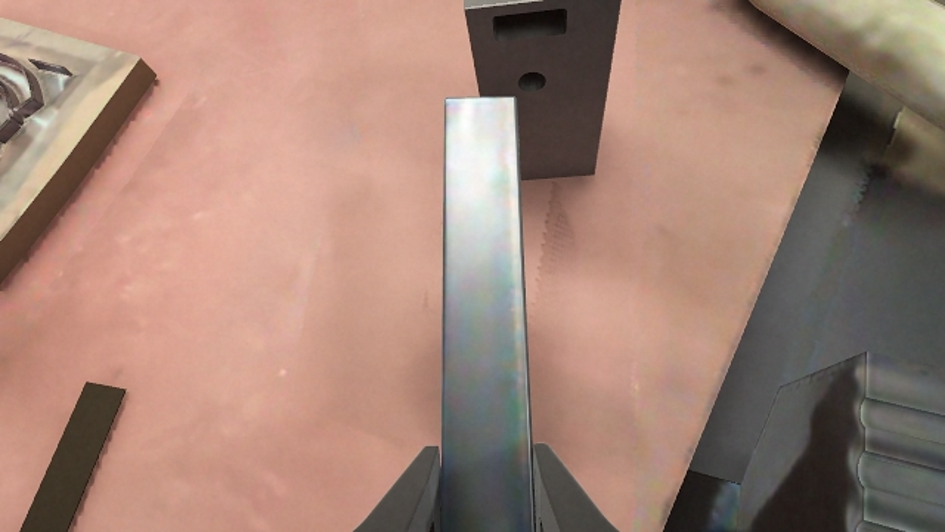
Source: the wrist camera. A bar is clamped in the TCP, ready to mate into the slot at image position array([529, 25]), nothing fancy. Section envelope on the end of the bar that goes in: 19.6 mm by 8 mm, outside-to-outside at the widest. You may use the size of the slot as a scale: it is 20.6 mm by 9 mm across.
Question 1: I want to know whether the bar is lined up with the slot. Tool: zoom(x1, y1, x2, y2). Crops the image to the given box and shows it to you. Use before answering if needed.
zoom(320, 0, 730, 410)
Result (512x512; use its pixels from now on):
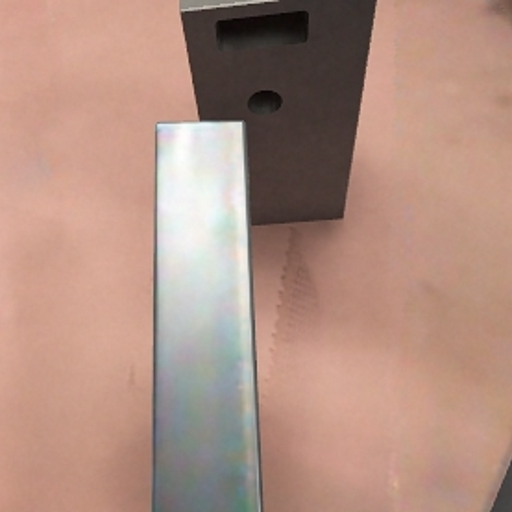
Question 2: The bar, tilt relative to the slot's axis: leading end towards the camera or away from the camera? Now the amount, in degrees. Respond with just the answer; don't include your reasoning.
Towards, 4 degrees
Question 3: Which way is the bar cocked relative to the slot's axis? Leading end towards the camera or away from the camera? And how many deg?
Towards, 4 degrees
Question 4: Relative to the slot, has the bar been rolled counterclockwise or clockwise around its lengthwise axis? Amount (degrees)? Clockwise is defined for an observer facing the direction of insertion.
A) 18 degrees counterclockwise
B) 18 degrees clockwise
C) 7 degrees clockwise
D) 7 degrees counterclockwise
C
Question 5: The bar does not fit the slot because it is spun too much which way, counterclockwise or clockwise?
clockwise
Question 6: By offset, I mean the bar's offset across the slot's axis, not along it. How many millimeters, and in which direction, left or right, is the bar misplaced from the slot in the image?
14.4 mm, left
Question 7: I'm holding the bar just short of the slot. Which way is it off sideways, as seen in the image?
Left.
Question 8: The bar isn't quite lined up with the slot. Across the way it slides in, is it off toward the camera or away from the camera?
away
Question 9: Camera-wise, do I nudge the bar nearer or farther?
nearer
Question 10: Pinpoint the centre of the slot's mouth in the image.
x=262, y=31
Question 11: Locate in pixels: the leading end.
x=200, y=130
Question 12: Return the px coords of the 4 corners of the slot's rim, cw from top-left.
x=214, y=20, x=309, y=10, x=307, y=42, x=218, y=52
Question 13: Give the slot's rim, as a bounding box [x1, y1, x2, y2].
[214, 10, 309, 52]
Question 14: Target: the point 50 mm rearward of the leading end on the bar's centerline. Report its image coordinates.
x=204, y=348
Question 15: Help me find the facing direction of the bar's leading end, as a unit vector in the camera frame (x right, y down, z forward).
[-0.01, -0.95, 0.32]
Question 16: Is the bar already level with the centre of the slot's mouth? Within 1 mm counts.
No
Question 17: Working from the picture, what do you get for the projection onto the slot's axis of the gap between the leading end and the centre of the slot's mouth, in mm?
23.3 mm
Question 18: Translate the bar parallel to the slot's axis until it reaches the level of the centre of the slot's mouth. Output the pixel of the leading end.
x=199, y=49
